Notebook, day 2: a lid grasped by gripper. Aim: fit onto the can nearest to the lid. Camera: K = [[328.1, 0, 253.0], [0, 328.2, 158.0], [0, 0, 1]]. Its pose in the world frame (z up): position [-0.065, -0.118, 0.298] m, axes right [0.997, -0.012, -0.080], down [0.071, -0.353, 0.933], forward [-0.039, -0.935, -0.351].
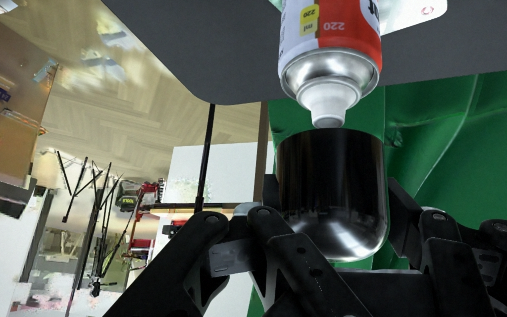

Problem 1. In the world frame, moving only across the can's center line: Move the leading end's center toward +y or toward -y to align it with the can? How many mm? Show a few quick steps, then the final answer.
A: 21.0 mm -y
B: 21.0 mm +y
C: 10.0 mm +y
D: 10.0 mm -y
Move to the right ≈ -0.3 mm, along [0.98, 0.20, 0.00]
Move further from the camera ≈ -10.3 mm, along [0.20, -0.98, 0.00]
y: -0.3 × 0.2 + -10.3 × -0.98 = 10.0 mm
Final answer: C

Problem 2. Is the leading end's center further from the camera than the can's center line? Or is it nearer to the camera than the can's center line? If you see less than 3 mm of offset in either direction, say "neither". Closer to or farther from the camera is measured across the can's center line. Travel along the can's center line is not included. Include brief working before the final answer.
Leading end at [328, 152], can at [328, 124]
Gap along the axis ≈ 10.9 mm
Pushed straight on, it lands at [328, 133]
Its miss has a component of 9.0 px further from the camera
Scale that way ≈ 0.87 px/mm
Offset = 9.0 / 0.87 = 10.3 mm
Final answer: Further

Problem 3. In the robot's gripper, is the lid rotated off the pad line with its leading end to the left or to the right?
Right

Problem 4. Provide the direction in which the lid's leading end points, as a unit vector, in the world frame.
[-0.01, -0.04, -1.00]

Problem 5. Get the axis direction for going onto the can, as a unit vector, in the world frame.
[0.00, 0.00, -1.00]

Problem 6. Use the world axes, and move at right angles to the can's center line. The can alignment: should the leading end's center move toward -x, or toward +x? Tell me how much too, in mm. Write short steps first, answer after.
Move to the right ≈ -0.3 mm, along [0.98, 0.20, 0.00]
Move further from the camera ≈ -10.3 mm, along [0.20, -0.98, 0.00]
x: -0.3 × 0.98 + -10.3 × 0.2 = -2.4 mm
Final answer: 2.4 mm -x

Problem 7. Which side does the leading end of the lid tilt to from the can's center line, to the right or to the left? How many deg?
1° left
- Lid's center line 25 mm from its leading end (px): [329, 200]
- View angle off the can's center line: 63°
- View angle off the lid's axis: 66°
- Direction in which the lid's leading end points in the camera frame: [0.07, -0.92, 0.39]
